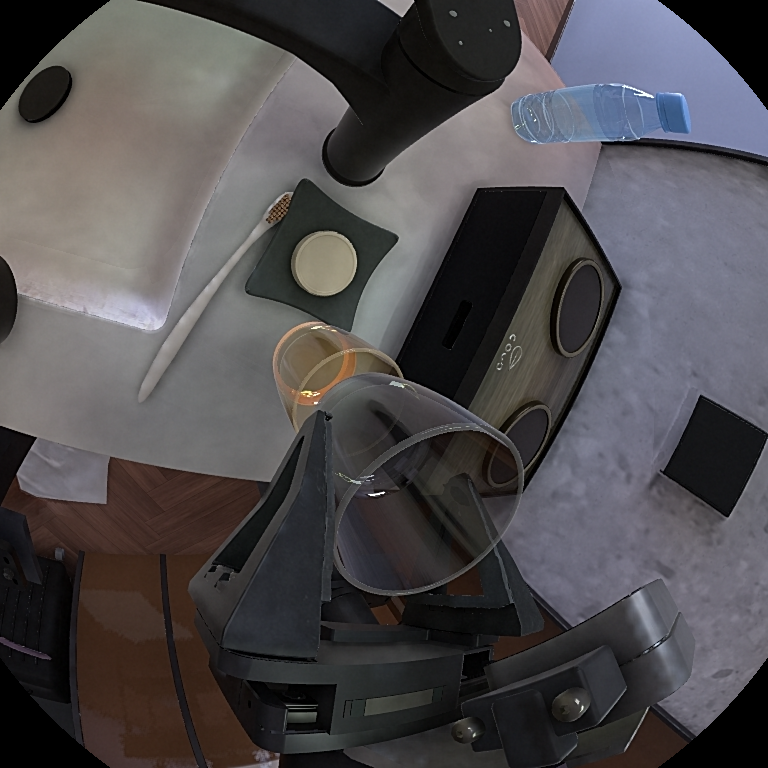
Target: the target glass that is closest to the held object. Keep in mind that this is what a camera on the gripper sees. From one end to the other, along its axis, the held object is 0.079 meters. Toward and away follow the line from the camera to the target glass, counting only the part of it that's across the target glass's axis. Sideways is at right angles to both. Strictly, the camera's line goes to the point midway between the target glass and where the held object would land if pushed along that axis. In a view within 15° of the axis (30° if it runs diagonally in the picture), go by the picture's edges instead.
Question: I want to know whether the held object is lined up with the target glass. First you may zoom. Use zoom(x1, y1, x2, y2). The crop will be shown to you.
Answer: zoom(240, 310, 580, 650)
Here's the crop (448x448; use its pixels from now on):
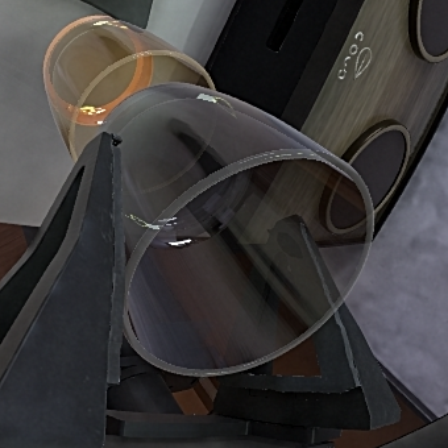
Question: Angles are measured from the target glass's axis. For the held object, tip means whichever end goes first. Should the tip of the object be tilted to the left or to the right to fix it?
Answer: The tip should be tilted to the left.
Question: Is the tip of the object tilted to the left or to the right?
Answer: The tip is tilted to the right.
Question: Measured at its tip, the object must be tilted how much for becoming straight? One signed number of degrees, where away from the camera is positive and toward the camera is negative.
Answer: -13°
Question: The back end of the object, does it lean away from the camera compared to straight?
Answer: No
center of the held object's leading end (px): (167, 157)
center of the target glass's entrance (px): (148, 129)
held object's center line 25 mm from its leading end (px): (188, 186)
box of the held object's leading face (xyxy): [89, 81, 238, 224]
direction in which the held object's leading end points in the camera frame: [-0.34, -0.27, 0.90]
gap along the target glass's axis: 23.2 mm
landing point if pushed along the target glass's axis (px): (144, 130)
